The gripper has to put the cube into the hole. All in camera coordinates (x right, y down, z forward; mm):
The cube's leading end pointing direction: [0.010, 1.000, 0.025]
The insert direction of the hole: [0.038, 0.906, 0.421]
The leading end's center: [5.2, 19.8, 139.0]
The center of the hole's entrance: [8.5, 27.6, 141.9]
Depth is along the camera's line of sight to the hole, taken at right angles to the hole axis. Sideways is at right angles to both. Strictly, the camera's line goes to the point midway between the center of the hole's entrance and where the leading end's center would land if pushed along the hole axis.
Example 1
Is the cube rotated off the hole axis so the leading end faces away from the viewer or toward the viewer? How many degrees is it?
24° toward
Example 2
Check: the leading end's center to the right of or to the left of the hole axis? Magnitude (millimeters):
2.9 mm left
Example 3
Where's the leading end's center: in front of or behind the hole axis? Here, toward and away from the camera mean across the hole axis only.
Behind
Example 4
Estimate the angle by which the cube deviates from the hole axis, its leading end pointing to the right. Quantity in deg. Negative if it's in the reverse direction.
-1
